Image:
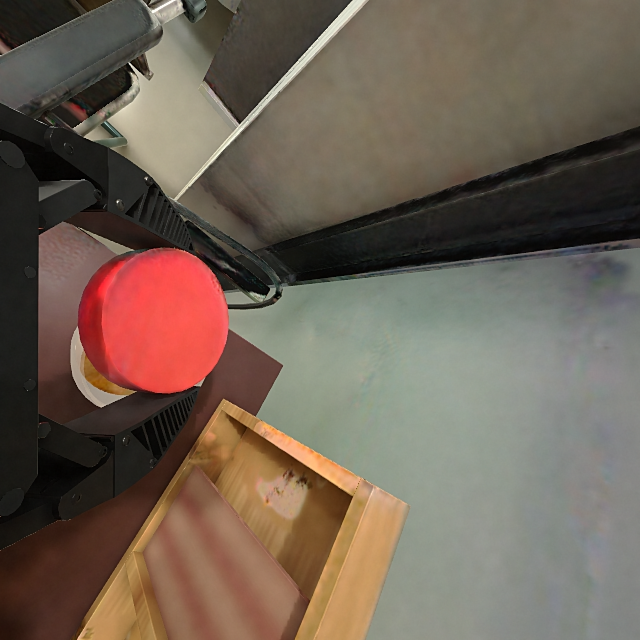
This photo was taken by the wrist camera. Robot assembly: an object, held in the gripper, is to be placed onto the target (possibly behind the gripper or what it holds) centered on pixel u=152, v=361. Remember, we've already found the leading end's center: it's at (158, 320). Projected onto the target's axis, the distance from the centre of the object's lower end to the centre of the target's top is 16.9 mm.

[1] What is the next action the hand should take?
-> Swing the object's tail end 25 deg to the left, pivoting on its leading end. Move the object 23.8 mm toward the bottom of the picture. Then push it straight on.
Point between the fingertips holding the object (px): (185, 320)
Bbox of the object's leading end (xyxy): [77, 250, 210, 391]
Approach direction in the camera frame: [-0.64, -0.03, 0.77]
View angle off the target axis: 14 deg
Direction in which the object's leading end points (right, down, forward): [-0.91, 0.01, 0.42]
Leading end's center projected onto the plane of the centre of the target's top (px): (151, 319)
